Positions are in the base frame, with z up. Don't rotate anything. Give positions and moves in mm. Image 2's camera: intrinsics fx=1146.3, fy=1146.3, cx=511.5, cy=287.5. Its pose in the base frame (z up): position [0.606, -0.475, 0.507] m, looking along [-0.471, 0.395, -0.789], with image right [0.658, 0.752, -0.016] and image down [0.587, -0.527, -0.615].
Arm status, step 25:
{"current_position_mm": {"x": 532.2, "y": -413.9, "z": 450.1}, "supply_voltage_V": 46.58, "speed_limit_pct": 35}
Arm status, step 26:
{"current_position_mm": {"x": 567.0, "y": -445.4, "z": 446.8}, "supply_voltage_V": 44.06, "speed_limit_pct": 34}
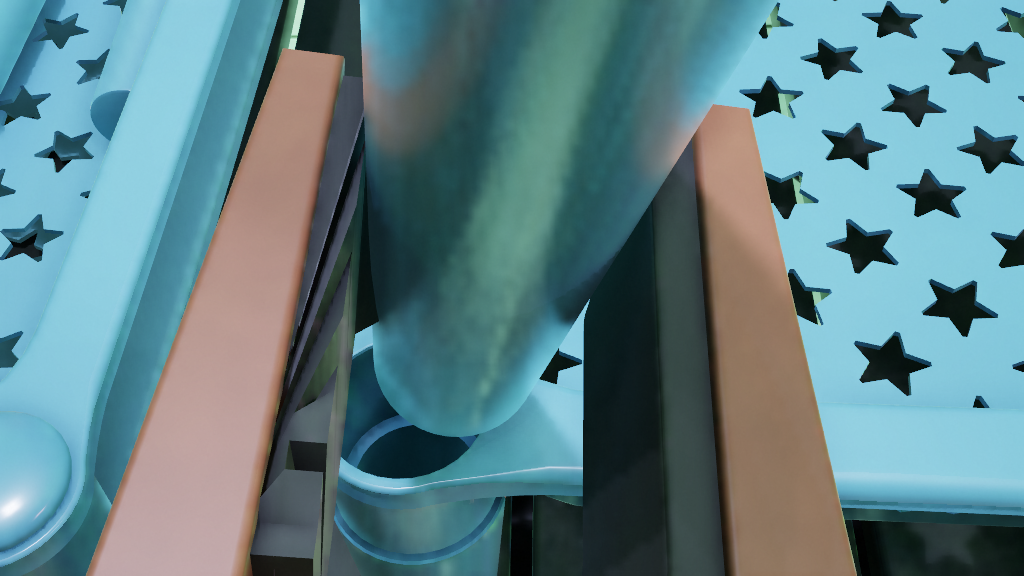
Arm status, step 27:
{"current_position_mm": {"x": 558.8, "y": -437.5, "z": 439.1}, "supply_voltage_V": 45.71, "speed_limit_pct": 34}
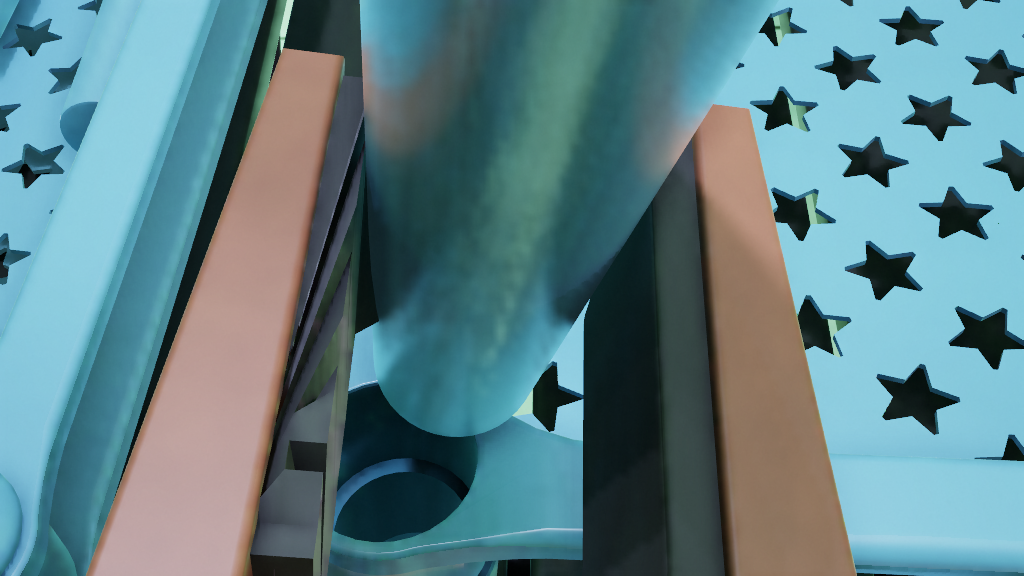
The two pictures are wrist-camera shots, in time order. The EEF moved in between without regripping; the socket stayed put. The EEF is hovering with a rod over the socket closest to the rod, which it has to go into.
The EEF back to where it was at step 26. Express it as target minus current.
{"x": 8.2, "y": -7.9, "z": 7.7}
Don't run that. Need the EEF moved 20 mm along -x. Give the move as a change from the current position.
{"x": -20.0, "y": 0.0, "z": 0.0}
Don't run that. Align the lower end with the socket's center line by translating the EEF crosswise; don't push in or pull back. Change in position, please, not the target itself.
{"x": 1.9, "y": -11.5, "z": 0.0}
